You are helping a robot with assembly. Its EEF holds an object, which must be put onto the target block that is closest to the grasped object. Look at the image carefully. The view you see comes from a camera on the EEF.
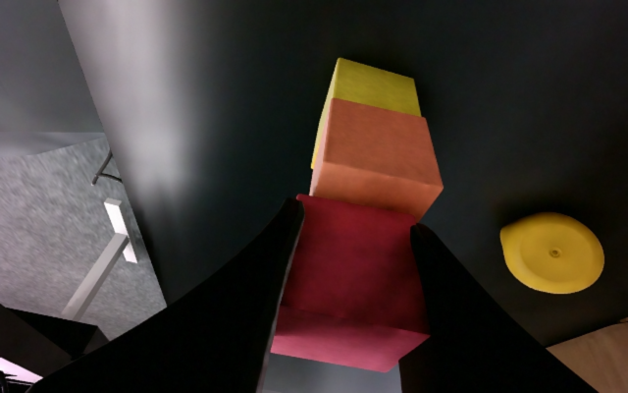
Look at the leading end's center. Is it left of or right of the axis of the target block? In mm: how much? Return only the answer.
Left, 6.2 mm
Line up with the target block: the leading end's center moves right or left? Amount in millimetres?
Right, 6.2 mm
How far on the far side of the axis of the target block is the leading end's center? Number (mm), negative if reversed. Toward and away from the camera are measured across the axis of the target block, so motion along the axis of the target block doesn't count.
10.6
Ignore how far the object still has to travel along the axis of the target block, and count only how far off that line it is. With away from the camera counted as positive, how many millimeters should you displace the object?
-10.6 mm
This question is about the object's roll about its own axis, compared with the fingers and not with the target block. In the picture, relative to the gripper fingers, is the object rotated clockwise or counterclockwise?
It's rotated counterclockwise.
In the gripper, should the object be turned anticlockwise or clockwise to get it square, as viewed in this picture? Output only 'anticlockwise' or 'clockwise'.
clockwise
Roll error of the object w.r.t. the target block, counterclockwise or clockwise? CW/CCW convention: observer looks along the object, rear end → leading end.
Counterclockwise
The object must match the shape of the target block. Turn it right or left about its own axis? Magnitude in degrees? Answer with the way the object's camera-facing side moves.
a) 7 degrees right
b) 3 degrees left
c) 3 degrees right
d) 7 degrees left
c
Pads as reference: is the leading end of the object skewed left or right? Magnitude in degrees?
0 degrees
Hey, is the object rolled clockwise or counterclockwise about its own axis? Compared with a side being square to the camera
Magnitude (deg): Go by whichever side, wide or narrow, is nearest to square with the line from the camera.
Clockwise, 9 degrees
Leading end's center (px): [345, 236]
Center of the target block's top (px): [365, 214]
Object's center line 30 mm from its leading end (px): [339, 325]
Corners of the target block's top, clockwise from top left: [322, 161], [446, 188], [397, 253], [302, 234]
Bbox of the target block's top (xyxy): [302, 161, 446, 253]
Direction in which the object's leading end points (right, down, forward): [0.13, -0.71, 0.69]
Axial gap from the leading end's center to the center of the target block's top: 1.4 mm
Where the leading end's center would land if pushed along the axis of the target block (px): [345, 233]
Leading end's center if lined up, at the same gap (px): [365, 217]
